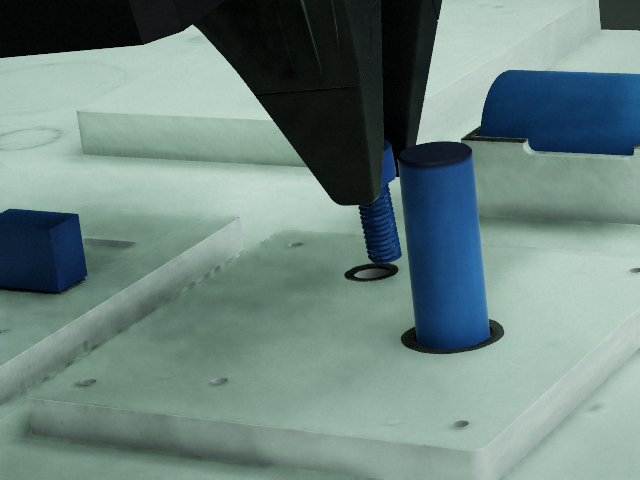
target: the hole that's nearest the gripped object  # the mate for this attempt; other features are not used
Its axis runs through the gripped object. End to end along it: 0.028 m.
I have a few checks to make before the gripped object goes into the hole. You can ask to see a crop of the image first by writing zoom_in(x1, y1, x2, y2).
zoom_in(340, 170, 460, 290)
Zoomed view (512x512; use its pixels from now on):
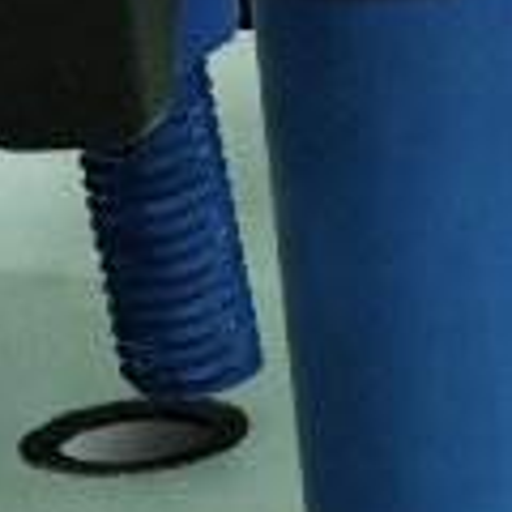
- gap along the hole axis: 0.5 cm
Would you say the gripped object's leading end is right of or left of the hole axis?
right
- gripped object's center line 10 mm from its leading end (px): (161, 204)
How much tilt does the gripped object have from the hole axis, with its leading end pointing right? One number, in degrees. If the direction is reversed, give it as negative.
4
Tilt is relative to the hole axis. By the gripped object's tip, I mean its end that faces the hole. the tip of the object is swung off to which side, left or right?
right
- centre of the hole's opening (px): (134, 435)
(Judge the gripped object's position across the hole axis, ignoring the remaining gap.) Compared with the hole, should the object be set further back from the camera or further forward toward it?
Further back
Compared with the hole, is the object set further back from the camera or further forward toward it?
Further forward
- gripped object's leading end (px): (192, 369)
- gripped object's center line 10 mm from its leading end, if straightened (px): (173, 195)
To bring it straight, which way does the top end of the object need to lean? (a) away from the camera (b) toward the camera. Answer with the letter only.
a
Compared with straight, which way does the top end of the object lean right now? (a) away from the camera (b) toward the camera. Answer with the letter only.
b
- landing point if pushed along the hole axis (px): (201, 446)
